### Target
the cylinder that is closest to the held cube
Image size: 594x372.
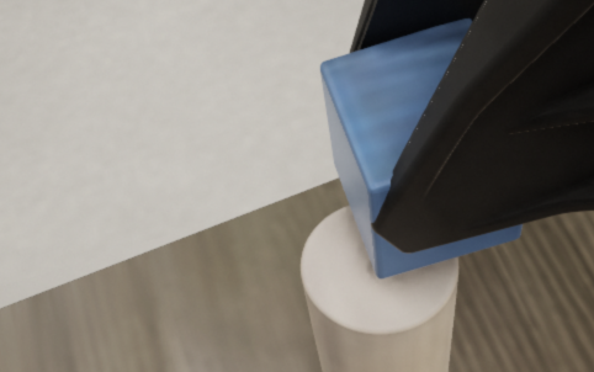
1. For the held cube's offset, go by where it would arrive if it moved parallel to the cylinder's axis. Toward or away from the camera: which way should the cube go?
Toward the camera
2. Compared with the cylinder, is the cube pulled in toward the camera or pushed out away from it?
Pushed out
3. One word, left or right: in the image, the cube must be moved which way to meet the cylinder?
left
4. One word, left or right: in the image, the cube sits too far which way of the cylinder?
right
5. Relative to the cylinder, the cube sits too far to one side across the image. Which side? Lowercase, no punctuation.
right
